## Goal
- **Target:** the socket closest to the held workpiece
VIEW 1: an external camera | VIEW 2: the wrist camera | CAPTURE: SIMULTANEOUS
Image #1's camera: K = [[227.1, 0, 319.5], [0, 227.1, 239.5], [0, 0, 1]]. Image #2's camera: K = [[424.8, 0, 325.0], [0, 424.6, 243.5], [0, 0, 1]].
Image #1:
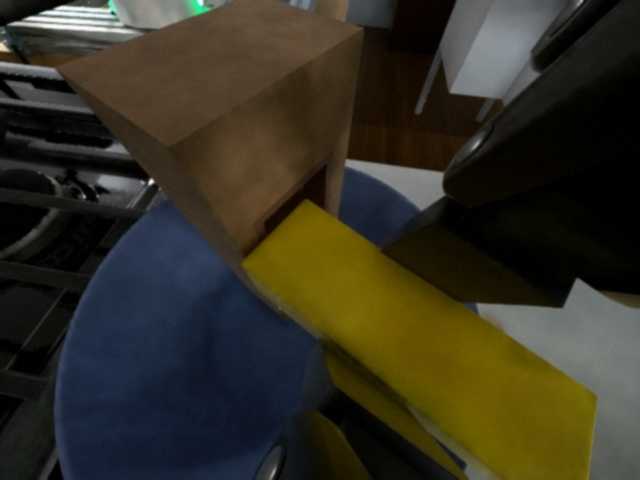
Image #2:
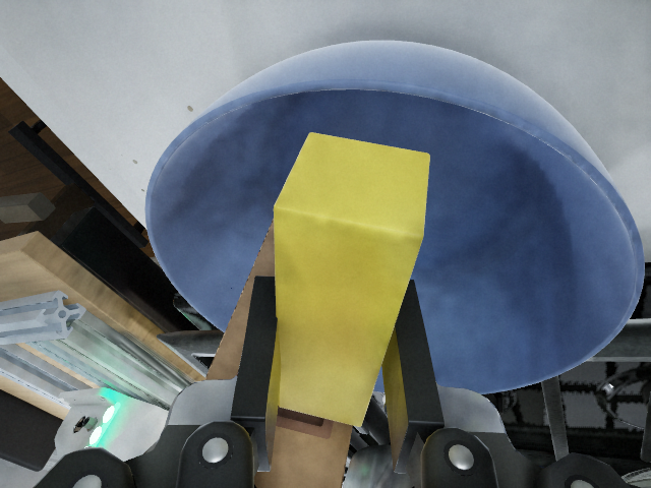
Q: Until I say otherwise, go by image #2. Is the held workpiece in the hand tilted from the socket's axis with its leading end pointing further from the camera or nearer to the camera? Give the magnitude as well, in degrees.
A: Nearer, 5°
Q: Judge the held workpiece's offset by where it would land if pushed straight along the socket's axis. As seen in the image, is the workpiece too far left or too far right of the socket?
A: Too far right
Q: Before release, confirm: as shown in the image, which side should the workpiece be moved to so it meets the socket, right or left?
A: Left
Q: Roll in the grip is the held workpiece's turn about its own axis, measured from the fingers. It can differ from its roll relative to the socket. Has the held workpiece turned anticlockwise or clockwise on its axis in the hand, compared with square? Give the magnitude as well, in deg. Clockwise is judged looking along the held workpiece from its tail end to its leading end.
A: Clockwise, 12°
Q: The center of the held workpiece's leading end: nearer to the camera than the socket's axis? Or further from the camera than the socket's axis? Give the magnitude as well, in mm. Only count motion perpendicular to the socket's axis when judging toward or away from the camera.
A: Nearer, 1 mm
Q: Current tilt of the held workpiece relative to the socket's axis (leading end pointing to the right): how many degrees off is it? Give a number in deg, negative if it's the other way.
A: 0
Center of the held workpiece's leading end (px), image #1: (279, 247)
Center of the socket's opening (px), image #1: (300, 218)
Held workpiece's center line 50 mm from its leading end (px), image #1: (419, 353)
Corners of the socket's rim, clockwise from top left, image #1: (263, 222), (326, 163), (324, 215), (278, 264)
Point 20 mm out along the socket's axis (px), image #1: (350, 250)
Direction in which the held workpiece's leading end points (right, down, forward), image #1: [-0.80, -0.57, 0.21]
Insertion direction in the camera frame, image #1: [-0.79, -0.54, 0.28]
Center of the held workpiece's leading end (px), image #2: (328, 378)
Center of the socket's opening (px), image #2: (290, 373)
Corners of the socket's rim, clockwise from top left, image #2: (263, 327), (340, 345), (322, 427), (235, 404)
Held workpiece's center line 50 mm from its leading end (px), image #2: (343, 280)
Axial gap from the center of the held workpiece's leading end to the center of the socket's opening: 1 mm
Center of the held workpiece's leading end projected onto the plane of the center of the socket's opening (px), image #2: (327, 380)
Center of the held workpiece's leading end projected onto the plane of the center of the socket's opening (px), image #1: (275, 244)
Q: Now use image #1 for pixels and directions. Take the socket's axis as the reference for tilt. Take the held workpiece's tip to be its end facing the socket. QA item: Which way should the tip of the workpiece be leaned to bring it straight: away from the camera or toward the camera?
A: The tip should be leaned 5° away from the camera.
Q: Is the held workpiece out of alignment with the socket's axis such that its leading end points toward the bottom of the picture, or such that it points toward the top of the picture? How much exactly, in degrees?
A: Up, 1°
